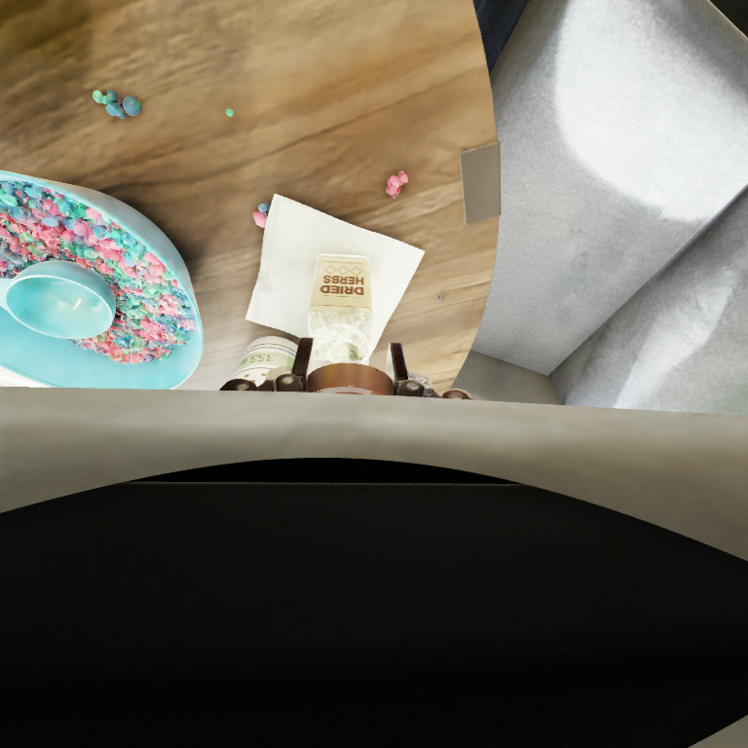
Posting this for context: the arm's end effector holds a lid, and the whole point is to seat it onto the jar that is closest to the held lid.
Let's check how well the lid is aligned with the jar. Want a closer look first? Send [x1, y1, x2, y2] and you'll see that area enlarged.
[240, 230, 490, 480]
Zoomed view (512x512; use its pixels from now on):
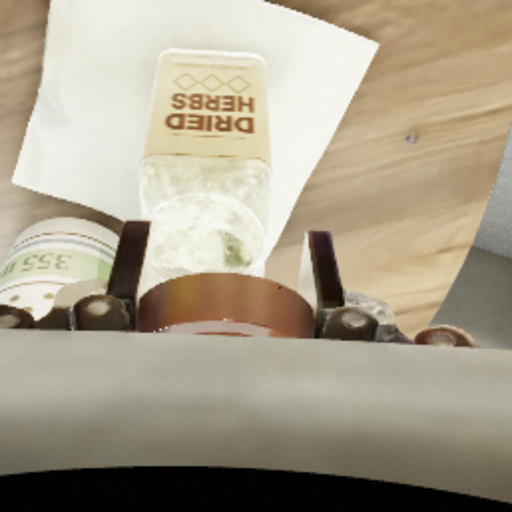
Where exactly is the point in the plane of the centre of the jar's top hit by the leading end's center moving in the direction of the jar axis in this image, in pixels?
(227, 218)
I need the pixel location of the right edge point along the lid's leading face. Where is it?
(314, 324)
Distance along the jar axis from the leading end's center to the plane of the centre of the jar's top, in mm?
41 mm
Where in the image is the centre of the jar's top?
(202, 267)
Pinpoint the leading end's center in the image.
(225, 319)
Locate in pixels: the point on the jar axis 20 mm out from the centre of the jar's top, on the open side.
(200, 313)
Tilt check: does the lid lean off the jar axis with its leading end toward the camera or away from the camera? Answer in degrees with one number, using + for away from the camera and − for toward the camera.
-15
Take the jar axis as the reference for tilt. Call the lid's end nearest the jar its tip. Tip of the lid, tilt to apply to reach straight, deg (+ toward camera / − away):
-15°
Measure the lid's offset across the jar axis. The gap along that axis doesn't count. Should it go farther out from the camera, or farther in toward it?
Farther out from the camera, 19 mm.
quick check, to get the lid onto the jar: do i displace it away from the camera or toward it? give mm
away from the camera, 19 mm
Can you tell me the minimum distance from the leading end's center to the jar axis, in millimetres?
20
